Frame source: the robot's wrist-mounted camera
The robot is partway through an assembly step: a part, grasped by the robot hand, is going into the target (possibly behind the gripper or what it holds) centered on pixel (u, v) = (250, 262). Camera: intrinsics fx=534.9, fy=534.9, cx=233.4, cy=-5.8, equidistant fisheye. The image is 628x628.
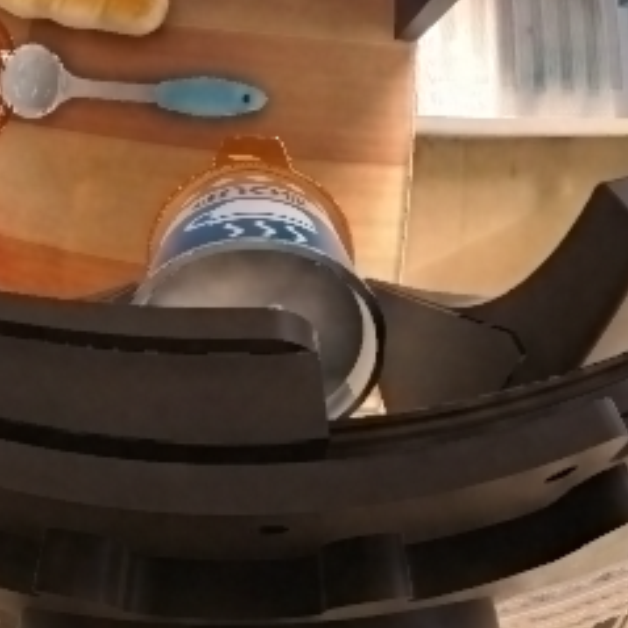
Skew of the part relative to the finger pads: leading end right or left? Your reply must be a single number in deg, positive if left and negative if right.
-1
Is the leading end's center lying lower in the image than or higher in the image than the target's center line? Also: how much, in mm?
6.2 mm higher
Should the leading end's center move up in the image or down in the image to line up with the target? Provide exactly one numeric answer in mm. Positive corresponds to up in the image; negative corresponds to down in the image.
-6.2
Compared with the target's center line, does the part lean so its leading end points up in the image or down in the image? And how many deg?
12° up
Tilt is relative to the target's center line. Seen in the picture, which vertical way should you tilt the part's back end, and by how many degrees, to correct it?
Up, 12°
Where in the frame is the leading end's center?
[250, 250]
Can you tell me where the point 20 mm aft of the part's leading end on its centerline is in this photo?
[251, 270]
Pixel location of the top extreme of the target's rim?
[250, 164]
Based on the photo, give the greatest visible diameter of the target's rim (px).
200
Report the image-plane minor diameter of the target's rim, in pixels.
187
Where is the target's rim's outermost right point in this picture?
[350, 258]
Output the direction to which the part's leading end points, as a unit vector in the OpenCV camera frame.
[0.02, 0.11, 0.99]
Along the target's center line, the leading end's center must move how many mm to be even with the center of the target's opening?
Unclear when looking along the axis: roughly 0 to 18 mm. A look from the side would settle it.
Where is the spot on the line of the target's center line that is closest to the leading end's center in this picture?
[250, 266]
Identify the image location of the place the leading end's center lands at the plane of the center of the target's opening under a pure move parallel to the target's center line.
[250, 247]
